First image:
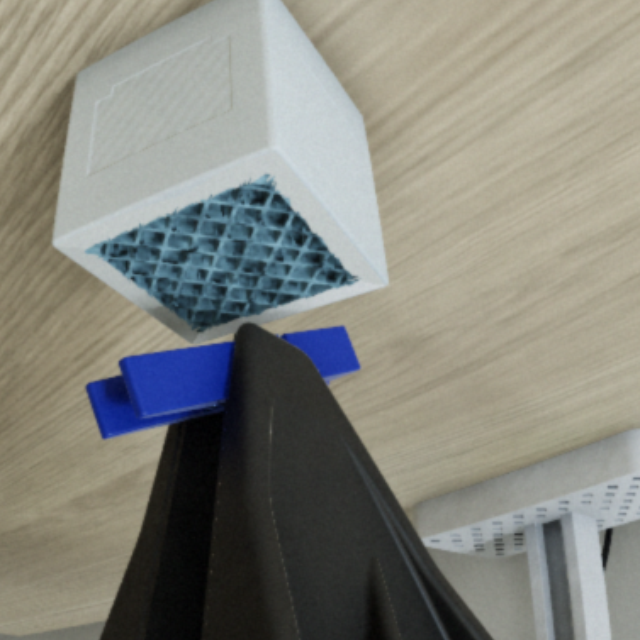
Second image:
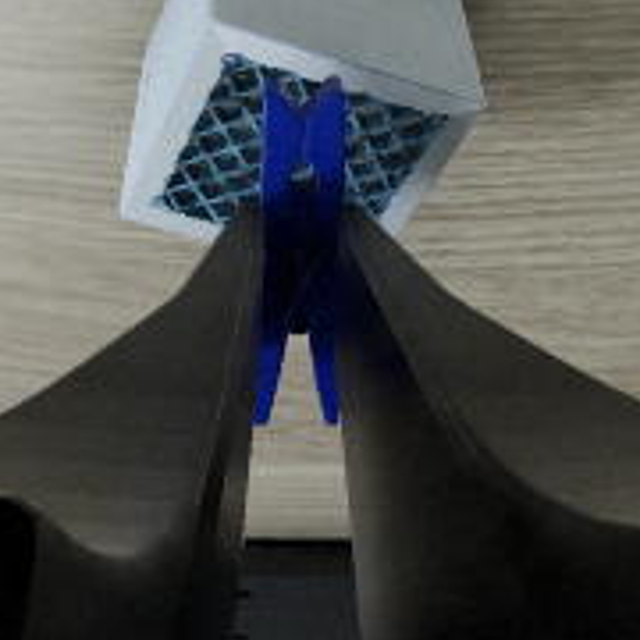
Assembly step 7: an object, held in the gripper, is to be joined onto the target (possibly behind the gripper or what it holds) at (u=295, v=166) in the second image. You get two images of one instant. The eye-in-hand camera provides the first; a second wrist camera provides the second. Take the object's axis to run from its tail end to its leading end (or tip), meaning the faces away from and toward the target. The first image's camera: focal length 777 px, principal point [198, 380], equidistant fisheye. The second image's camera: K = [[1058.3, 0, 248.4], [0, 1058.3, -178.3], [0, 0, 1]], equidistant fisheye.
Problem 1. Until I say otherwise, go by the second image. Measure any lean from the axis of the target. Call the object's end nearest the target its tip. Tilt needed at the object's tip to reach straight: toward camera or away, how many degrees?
Toward, 24.8°
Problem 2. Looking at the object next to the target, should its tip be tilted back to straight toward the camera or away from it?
Its tip should be tilted back toward the camera.
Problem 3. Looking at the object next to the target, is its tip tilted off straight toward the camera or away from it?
Its tip is tilted off away from the camera.
